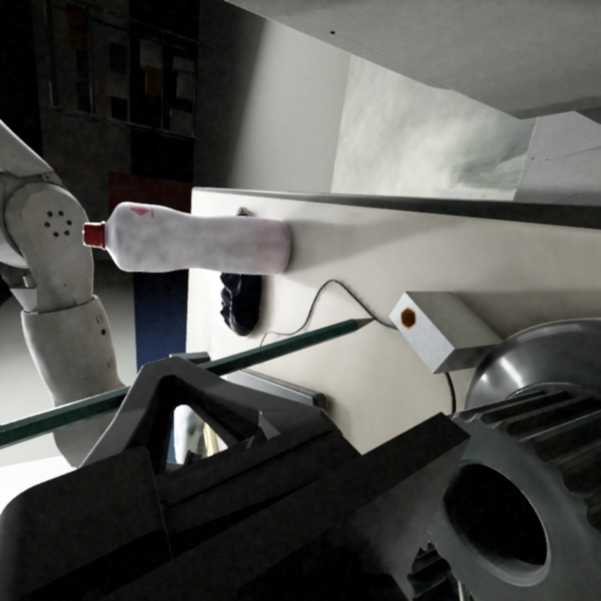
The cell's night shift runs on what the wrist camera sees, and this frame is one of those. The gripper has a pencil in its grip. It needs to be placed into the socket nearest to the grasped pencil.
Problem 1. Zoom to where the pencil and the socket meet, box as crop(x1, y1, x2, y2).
crop(320, 240, 480, 400)
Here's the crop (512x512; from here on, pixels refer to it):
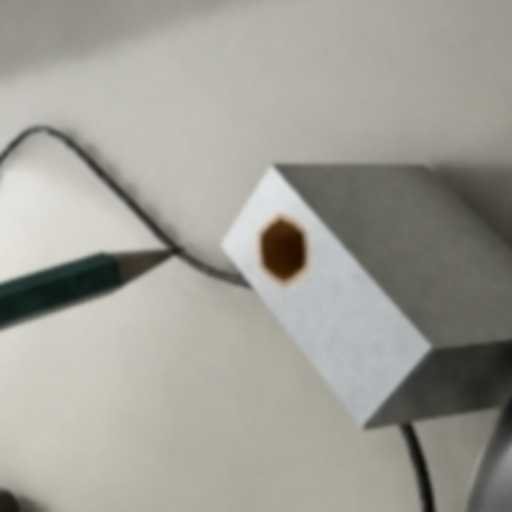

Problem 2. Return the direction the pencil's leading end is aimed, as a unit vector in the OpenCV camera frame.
[0.84, -0.20, 0.50]

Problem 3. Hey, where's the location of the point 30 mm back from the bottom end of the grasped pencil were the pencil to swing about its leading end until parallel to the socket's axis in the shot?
(44, 254)

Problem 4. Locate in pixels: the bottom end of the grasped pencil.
(185, 247)

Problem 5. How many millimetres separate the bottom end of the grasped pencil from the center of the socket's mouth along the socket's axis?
32 mm

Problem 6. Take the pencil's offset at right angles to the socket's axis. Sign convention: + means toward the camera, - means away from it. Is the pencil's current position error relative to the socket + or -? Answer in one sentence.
The error is +.

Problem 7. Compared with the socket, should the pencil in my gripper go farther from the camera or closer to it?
It should go farther from the camera.

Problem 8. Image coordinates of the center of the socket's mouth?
(282, 249)

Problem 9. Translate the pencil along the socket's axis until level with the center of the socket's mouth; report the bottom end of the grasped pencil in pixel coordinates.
(314, 241)

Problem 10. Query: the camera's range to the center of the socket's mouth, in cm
21.9 cm

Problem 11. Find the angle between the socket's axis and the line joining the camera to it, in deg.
44°

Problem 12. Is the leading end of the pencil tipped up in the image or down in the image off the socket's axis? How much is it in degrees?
up, 11°
